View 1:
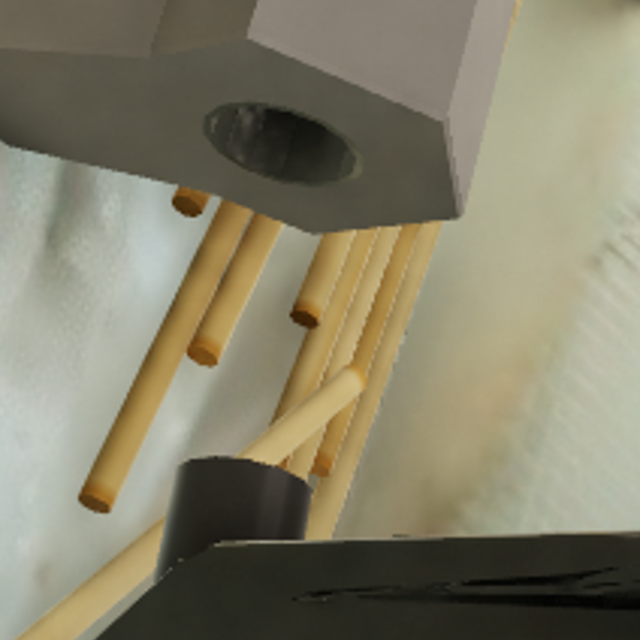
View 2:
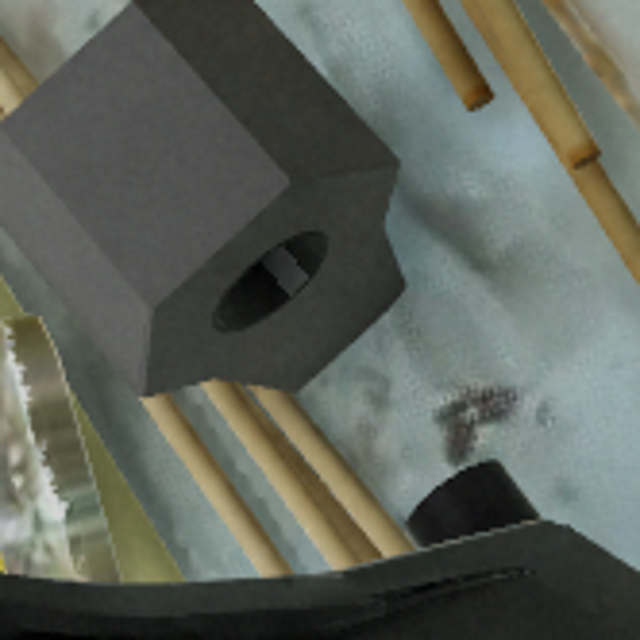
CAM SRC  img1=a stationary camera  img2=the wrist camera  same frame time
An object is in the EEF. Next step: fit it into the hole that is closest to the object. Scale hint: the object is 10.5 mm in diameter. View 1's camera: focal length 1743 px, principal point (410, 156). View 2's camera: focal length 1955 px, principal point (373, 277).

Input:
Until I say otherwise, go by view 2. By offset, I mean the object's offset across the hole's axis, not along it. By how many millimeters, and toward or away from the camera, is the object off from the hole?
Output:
5 mm toward the camera.

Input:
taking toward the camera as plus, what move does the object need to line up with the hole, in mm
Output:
-5 mm

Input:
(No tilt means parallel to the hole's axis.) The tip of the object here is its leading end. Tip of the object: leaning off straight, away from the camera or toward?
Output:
Away

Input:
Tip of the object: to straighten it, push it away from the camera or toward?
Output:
Toward

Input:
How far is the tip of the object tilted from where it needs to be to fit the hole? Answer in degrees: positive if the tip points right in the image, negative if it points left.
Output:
+4.0°

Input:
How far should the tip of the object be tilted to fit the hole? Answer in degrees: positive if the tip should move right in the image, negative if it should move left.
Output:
-4.0°
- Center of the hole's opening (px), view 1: (283, 146)
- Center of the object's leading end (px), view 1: (243, 484)
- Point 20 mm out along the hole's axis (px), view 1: (215, 369)
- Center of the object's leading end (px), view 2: (454, 499)
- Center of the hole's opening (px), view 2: (271, 282)
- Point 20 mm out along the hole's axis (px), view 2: (404, 438)
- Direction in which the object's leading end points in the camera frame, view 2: [-0.54, -0.72, 0.44]
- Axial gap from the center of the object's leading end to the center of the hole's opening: 28 mm
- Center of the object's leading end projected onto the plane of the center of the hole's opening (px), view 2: (258, 269)
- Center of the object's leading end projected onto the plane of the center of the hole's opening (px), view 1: (337, 156)
